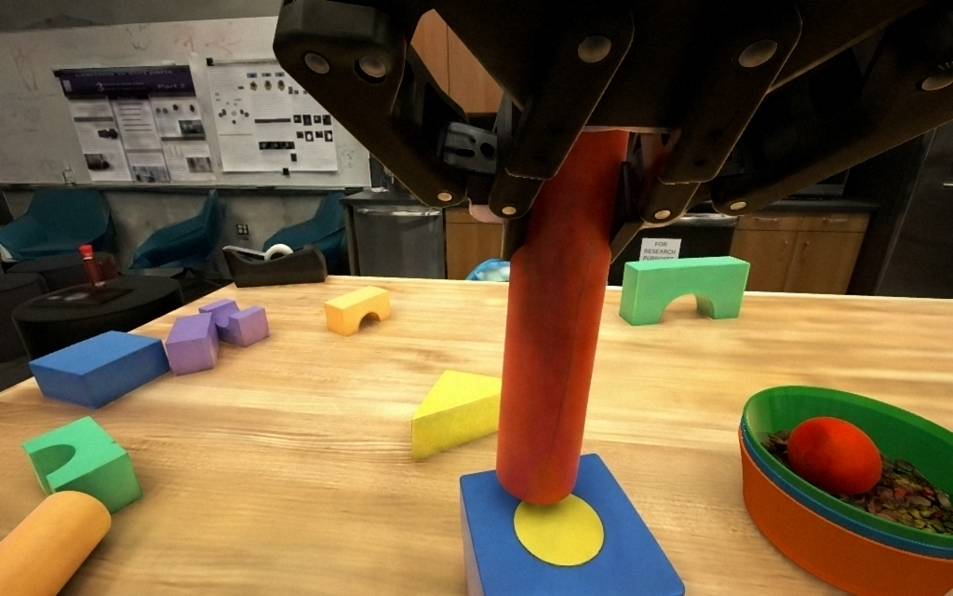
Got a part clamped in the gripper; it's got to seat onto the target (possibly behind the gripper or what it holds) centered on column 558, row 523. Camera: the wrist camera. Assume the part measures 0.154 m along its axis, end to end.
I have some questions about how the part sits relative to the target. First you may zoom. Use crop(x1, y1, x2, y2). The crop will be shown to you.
crop(240, 146, 690, 596)
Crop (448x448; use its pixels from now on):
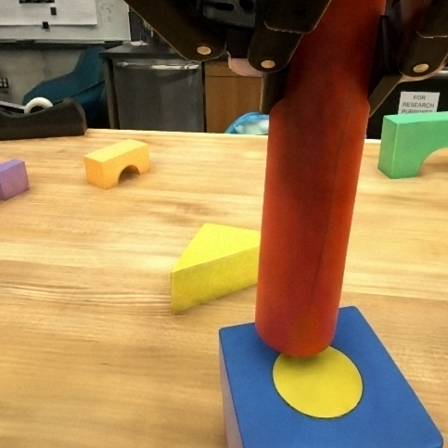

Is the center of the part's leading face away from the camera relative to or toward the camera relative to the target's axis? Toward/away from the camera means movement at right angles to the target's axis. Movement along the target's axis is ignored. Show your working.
Bottom at (294, 324), target at (317, 375)
Gap along the axis ≈ 10.2 mm
Pushed straight on, it lands at (293, 341)
Its miss has a component of 30.3 px away from the camera
Scale that way ≈ 1.76 px/mm
Offset = 30.3 / 1.76 = 17.2 mm
Answer: away

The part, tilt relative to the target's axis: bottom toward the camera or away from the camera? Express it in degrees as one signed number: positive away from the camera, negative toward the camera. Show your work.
If it were straight, the part would be seen about 47° from end-on
It's seen about 45° from end-on
Its tail end leans 47 - 45 = 2° toward the camera, so its bottom points away from the camera
Answer: 2
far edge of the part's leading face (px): (296, 297)
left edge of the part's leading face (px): (255, 318)
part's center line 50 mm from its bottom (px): (304, 235)
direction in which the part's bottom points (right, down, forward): [-0.04, 0.92, 0.39]
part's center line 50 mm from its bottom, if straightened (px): (298, 233)
